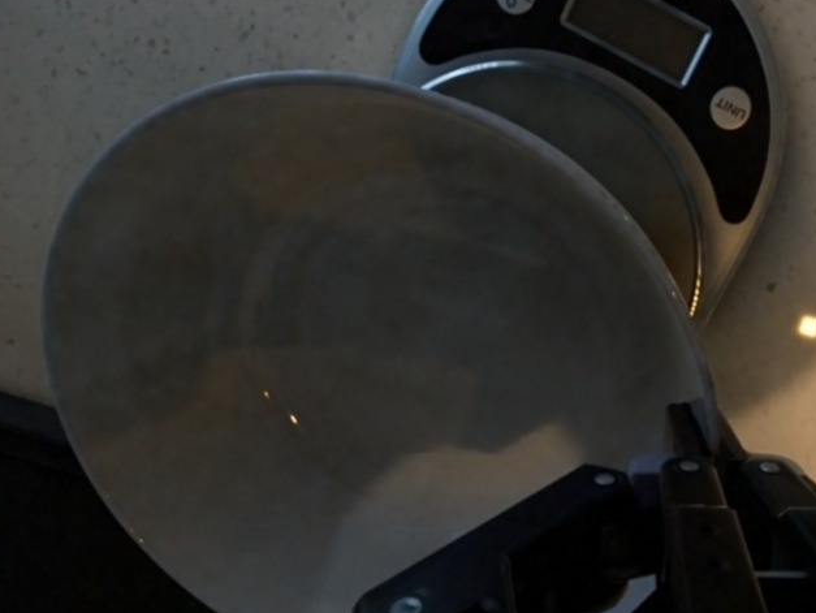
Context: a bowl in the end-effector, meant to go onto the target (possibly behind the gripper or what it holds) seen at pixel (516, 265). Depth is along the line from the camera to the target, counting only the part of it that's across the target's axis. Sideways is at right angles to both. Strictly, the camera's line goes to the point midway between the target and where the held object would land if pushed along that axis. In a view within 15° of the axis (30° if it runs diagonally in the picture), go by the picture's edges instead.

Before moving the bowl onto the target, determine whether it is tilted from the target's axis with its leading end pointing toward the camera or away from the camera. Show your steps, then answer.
Leading end at (456, 352)
50 mm back along its center line: (401, 418)
If it were straight, that would be at (404, 390)
The difference has a component of 19.5 px away from the camera
At about 3.27 px/mm, that's 19.5 / 3.27 = 6.0 mm
Its back end leans asin(6.0 / 50) = 7° that way, so its leading end points toward the camera
=> toward
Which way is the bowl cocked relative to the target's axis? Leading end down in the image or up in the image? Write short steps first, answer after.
Leading end at (456, 352)
50 mm back along its center line: (401, 418)
If it were straight, that would be at (404, 390)
The difference has a component of 23.9 px down in the image
At about 3.53 px/mm, that's 23.9 / 3.53 = 6.8 mm
Its back end leans asin(6.8 / 50) = 8° that way, so its leading end points up in the image
=> up
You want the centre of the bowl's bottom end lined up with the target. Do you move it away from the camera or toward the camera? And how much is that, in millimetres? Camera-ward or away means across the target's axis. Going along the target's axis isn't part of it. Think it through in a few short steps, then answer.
Leading end at (456, 352), target at (516, 265)
Gap along the axis ≈ 17.7 mm
Pushed straight on, it lands at (469, 342)
Its miss has a component of 80.0 px away from the camera
Scale that way ≈ 2.5 px/mm
Offset = 80.0 / 2.5 = 32.0 mm
=> toward, 32.0 mm
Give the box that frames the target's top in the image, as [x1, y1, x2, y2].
[335, 61, 704, 441]
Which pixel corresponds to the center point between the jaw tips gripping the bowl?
(688, 436)
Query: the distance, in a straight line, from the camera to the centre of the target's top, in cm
22.7 cm
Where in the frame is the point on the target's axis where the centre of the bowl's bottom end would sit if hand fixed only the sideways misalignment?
(506, 269)
